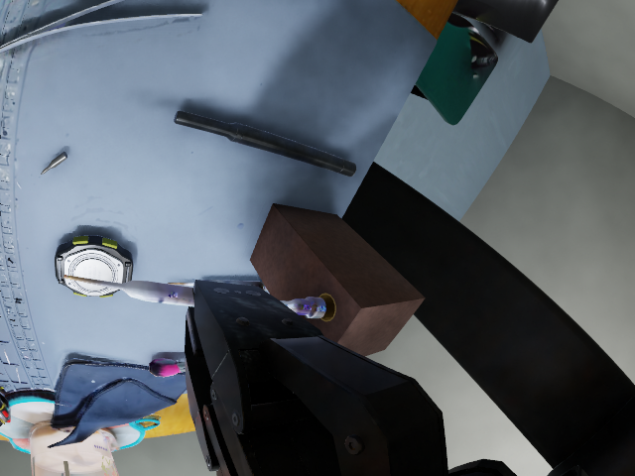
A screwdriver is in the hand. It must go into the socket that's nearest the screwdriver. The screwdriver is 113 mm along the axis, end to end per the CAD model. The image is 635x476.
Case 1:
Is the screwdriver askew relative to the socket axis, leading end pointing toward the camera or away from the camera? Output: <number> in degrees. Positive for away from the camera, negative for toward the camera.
-1

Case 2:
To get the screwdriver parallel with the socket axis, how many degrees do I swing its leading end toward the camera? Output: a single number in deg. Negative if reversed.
-1

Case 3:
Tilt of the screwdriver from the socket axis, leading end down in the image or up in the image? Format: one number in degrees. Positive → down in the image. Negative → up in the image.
7

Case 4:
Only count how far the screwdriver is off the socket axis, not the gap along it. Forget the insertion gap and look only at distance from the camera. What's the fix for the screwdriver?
Move it toward the camera.

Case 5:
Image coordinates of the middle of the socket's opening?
[325, 307]

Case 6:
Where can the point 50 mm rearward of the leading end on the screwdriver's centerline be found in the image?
[222, 300]

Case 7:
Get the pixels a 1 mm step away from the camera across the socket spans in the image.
1.4

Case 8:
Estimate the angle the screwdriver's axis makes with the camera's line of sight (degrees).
50°

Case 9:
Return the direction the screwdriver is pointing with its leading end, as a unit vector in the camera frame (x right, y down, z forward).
[0.77, 0.18, 0.61]

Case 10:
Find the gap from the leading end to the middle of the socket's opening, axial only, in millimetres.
2.5 mm

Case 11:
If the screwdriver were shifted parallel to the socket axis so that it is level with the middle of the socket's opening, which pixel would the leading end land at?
[322, 307]

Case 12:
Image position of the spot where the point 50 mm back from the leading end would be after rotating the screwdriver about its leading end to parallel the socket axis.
[224, 315]

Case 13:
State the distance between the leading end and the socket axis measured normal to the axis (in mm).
2.0 mm
